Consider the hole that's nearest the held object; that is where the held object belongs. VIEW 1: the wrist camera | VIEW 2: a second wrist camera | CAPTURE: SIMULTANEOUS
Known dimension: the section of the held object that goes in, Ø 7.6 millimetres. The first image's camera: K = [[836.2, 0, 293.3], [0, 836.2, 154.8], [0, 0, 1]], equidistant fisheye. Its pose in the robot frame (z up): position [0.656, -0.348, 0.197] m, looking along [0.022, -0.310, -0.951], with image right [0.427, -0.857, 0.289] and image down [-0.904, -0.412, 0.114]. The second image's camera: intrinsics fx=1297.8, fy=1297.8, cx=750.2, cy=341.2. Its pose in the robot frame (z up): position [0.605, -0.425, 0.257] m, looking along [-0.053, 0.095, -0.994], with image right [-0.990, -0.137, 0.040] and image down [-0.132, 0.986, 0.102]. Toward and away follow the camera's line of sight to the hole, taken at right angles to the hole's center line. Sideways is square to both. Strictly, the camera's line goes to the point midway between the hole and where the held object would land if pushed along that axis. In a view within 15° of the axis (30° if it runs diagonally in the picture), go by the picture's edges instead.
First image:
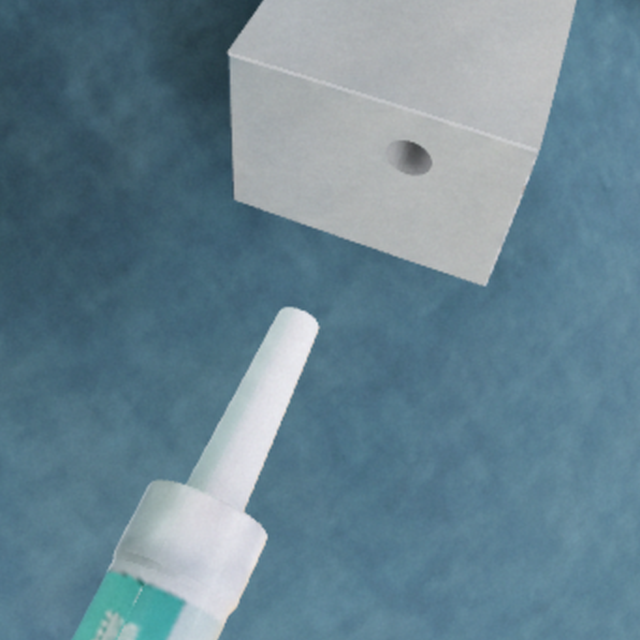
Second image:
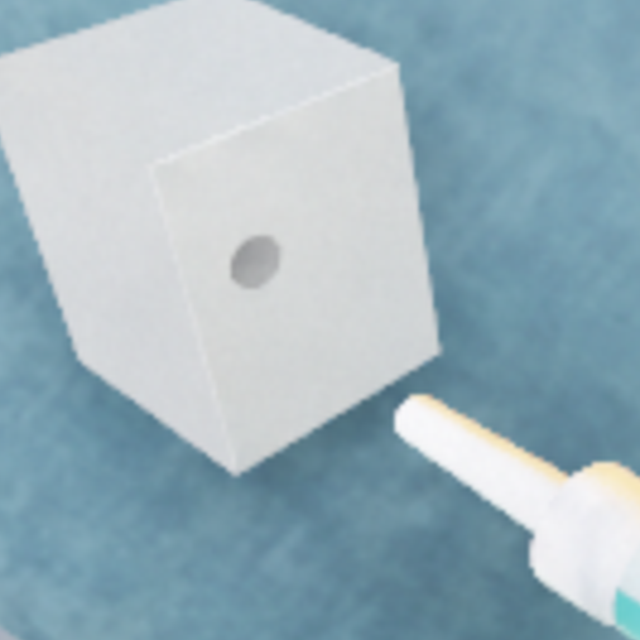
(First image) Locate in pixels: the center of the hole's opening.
(408, 158)
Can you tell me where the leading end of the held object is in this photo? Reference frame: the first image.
(298, 320)
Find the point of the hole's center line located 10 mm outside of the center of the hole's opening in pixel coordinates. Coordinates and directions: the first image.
(390, 201)
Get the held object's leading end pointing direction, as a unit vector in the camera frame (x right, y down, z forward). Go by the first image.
[0.37, -0.69, 0.62]
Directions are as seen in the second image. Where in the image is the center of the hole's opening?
(256, 262)
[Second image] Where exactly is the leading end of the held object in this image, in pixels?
(413, 415)
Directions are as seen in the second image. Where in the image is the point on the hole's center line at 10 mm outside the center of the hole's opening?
(299, 287)
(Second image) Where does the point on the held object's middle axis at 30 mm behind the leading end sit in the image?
(579, 522)
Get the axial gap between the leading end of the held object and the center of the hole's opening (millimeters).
38.7 mm
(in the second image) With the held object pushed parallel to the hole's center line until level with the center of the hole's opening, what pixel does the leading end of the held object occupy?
(233, 303)
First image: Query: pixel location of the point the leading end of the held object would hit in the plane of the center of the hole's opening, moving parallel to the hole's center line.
(386, 131)
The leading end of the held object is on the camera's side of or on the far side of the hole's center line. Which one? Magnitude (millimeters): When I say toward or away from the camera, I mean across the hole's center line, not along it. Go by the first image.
Camera's side, 4.1 mm
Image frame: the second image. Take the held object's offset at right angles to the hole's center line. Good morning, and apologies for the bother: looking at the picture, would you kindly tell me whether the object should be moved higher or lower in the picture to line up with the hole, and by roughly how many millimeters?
Higher, by 6.6 mm
